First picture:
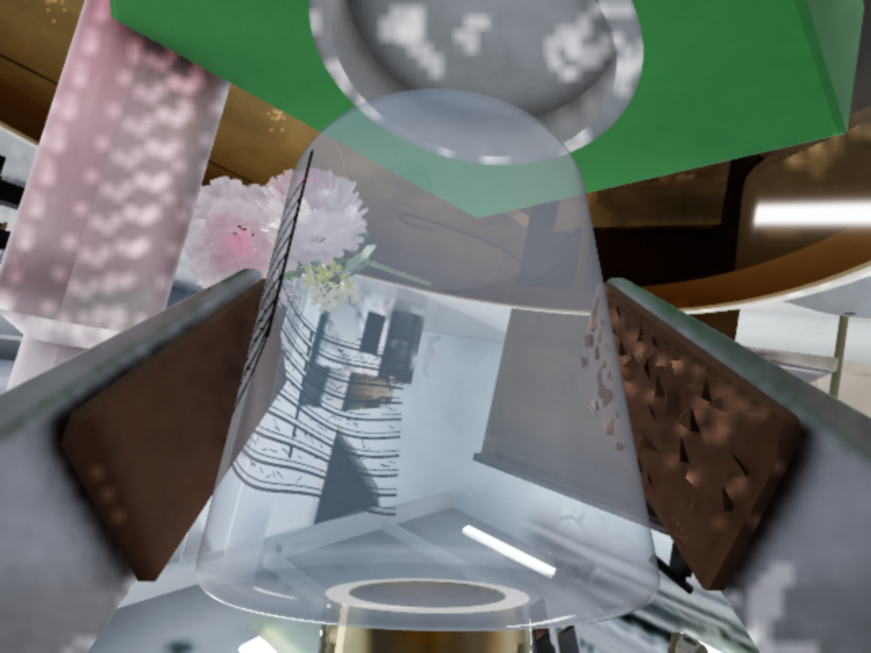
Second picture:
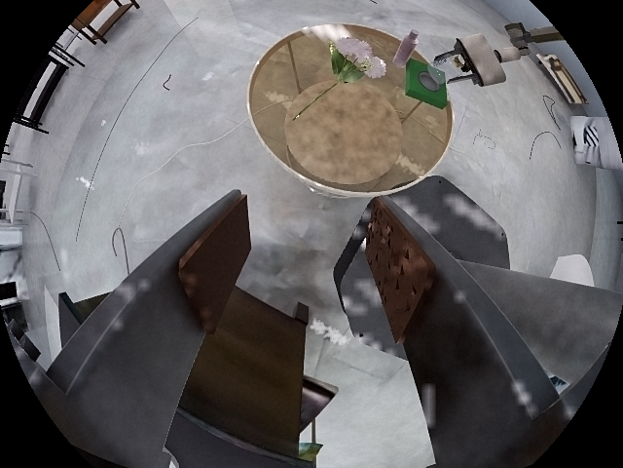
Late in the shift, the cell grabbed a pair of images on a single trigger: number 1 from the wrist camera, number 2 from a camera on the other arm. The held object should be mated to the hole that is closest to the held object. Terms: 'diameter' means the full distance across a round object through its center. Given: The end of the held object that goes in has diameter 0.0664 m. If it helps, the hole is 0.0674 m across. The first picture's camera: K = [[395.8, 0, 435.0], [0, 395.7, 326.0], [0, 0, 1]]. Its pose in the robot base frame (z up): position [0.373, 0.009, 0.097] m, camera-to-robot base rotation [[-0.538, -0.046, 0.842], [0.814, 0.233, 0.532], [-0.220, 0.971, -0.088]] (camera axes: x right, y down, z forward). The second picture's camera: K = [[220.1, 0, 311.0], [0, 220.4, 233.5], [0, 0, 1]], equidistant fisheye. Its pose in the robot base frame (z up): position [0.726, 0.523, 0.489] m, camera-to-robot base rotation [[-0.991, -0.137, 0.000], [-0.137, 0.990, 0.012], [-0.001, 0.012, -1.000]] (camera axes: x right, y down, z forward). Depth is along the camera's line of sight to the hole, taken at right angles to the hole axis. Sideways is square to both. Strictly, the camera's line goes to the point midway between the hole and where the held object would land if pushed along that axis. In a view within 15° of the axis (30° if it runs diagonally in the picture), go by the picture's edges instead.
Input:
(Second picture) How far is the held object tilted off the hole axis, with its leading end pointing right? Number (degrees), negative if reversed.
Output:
-19
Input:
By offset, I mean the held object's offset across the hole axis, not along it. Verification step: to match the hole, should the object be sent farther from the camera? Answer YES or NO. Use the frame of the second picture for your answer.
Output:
YES
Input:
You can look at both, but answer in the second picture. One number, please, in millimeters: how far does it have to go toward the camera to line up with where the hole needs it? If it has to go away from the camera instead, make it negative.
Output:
-0.6 mm
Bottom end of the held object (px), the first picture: (437,217)
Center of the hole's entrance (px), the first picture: (468,80)
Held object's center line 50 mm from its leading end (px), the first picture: (431,426)
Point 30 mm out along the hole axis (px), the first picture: (441,194)
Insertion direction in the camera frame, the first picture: [0.22, -0.97, 0.09]
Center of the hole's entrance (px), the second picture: (429,81)
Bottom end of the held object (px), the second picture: (434,74)
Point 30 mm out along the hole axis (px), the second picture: (433,75)
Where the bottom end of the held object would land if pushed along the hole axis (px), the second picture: (429,81)
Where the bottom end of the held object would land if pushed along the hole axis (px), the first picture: (468,82)
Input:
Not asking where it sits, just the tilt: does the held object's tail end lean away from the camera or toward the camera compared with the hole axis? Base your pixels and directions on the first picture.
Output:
Toward
